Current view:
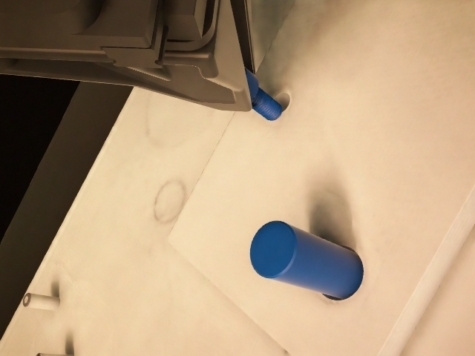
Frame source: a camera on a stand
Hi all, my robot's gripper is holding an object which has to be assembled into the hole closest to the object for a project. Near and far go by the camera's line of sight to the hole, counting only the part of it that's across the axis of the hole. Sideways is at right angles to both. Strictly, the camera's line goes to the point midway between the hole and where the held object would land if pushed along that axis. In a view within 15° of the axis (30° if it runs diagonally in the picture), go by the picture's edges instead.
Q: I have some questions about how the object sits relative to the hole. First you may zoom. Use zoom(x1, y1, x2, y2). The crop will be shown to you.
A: zoom(220, 60, 320, 160)
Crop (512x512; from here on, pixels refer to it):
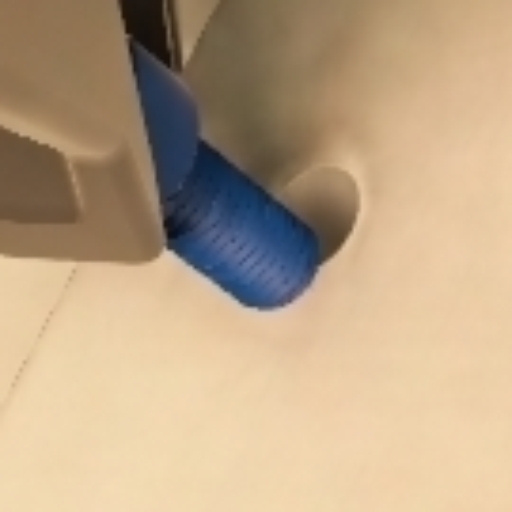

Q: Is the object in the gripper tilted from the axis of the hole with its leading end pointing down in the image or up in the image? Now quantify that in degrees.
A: down, 2.2 degrees

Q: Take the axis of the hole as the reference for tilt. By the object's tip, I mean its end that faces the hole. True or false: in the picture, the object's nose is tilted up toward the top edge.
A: False

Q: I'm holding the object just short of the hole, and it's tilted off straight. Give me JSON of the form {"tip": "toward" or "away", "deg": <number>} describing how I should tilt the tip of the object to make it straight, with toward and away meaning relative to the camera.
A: {"tip": "toward", "deg": 4.2}

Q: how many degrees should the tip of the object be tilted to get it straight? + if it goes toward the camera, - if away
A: +4.2°
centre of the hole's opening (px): (310,218)
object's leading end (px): (276,265)
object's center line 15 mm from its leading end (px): (168,182)
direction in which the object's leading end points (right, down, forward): [0.58, 0.30, 0.75]
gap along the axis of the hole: 0.002 m
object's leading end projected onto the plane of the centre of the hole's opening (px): (288,274)
